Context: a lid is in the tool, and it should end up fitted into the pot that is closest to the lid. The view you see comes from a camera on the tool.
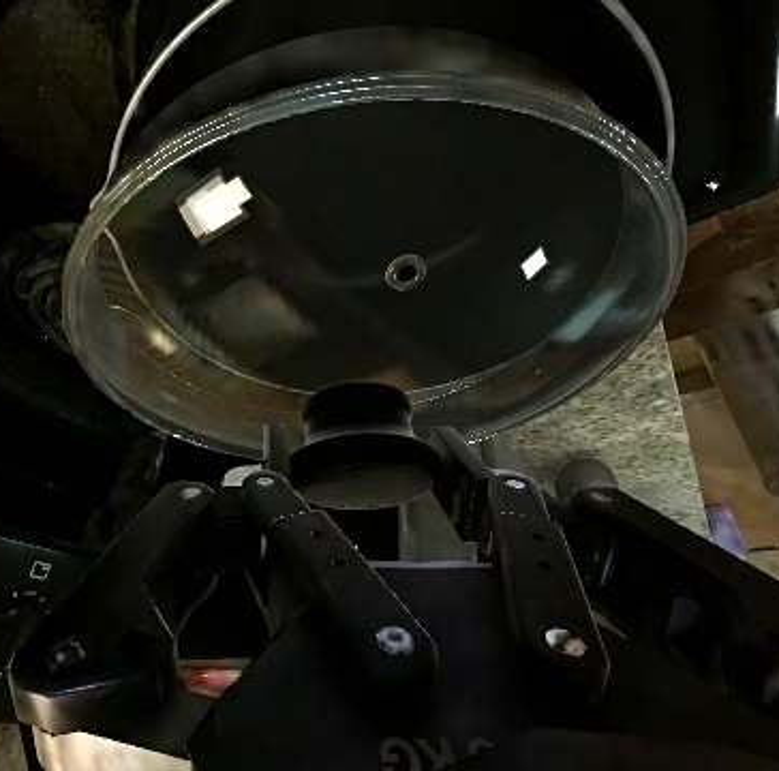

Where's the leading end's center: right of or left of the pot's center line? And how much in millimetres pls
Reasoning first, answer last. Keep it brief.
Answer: Leading end at (345, 301), pot at (364, 264)
Gap along the axis ≈ 12.0 mm
Pushed straight in, it lands at (344, 280)
Its miss has a component of 19.9 px left
Scale that way ≈ 2.44 px/mm
Offset = 19.9 / 2.44 = 8.2 mm
So: 8.2 mm left
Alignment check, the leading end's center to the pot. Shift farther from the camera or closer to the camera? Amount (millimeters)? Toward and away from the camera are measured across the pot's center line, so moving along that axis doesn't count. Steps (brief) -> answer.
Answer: Leading end at (345, 301), pot at (364, 264)
Gap along the axis ≈ 12.0 mm
Pushed straight in, it lands at (344, 280)
Its miss has a component of 14.4 px farther from the camera
Scale that way ≈ 1.76 px/mm
Offset = 14.4 / 1.76 = 8.2 mm
So: 8.2 mm closer
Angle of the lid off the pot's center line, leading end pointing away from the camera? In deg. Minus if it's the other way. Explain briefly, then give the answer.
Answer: If it were straight, the lid would be seen about 48° from end-on
It's seen about 50° from end-on
Its tail end leans 50 - 48 = 2° farther from the camera, so its leading end points closer to the camera
So: -2
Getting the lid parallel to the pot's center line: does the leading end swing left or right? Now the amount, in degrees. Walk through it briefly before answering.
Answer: Leading end at (345, 301)
50 mm back along its center line: (355, 409)
If it were straight, that would be at (346, 407)
The difference has a component of 8.6 px right
At about 2.84 px/mm, that's 8.6 / 2.84 = 3.0 mm
Its tail end leans asin(3.0 / 50) = 3° that way, so its leading end points left
So: 3° right
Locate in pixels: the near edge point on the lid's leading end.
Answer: (330, 30)
